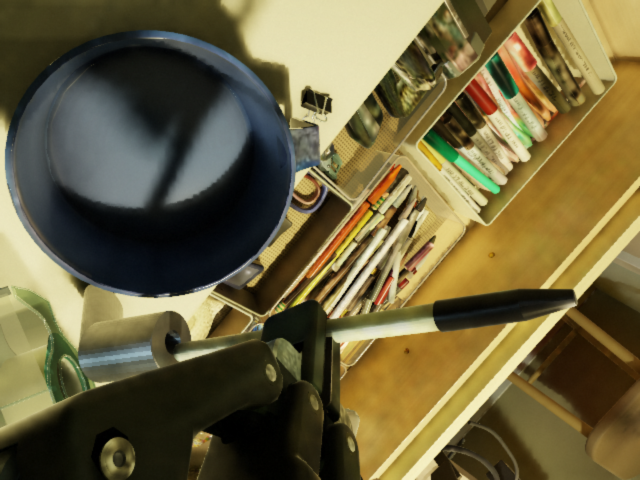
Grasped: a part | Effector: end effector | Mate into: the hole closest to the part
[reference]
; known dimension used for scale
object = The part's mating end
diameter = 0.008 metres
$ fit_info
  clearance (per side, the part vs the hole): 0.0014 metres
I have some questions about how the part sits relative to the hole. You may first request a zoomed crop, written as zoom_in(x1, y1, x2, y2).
zoom_in(140, 290, 250, 400)
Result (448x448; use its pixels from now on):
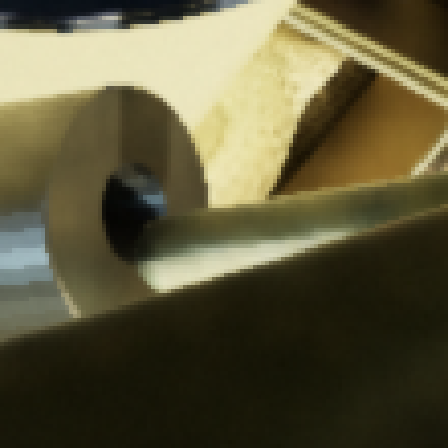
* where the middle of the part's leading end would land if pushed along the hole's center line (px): [138, 257]
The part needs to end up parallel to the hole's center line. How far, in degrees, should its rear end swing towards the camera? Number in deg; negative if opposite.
-17
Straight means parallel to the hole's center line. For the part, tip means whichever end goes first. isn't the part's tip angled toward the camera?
no
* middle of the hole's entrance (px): [134, 212]
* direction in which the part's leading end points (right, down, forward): [-0.80, 0.23, 0.56]
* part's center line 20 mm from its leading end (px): [292, 236]
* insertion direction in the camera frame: [-0.93, 0.18, 0.30]
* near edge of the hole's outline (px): [101, 216]
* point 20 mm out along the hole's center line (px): [296, 189]
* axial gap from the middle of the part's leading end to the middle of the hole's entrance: 3.5 mm
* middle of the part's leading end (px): [166, 254]
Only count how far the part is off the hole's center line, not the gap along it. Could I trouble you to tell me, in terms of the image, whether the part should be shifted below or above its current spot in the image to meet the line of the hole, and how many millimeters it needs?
Above, 4.7 mm
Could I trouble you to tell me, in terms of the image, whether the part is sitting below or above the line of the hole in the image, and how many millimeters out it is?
Below, 4.7 mm
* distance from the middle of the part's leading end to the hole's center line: 4.7 mm
